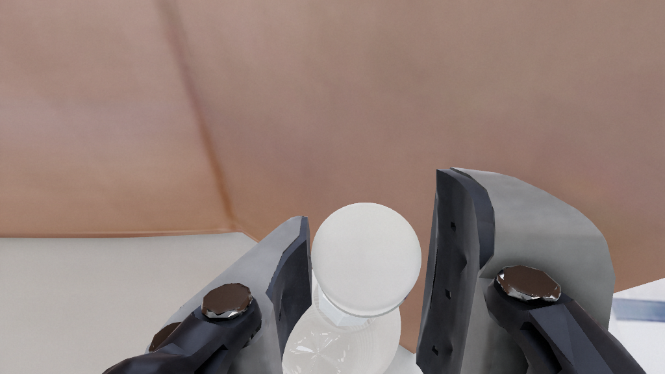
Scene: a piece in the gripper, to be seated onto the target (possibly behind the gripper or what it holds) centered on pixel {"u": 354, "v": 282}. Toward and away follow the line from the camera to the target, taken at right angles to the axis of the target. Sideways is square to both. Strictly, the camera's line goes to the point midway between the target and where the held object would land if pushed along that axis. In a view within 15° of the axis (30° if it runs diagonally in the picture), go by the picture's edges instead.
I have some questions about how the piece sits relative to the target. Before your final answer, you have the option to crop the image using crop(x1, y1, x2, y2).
crop(290, 170, 460, 340)
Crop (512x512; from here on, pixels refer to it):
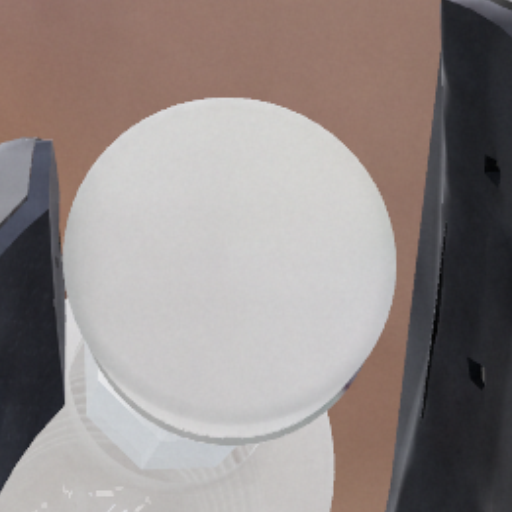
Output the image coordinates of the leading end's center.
x=226, y=288
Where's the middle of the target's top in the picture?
x=194, y=339
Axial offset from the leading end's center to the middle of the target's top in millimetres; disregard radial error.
19.2 mm
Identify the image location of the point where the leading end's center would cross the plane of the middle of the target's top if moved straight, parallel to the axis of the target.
x=195, y=340
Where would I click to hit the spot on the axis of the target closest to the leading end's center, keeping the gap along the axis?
x=224, y=287
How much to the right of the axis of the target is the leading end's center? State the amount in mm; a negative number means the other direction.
0.3
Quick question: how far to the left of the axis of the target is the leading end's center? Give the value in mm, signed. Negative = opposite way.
-0.3
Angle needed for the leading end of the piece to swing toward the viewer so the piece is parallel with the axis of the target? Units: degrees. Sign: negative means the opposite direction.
13
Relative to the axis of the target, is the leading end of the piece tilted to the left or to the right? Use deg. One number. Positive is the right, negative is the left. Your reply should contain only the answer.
6
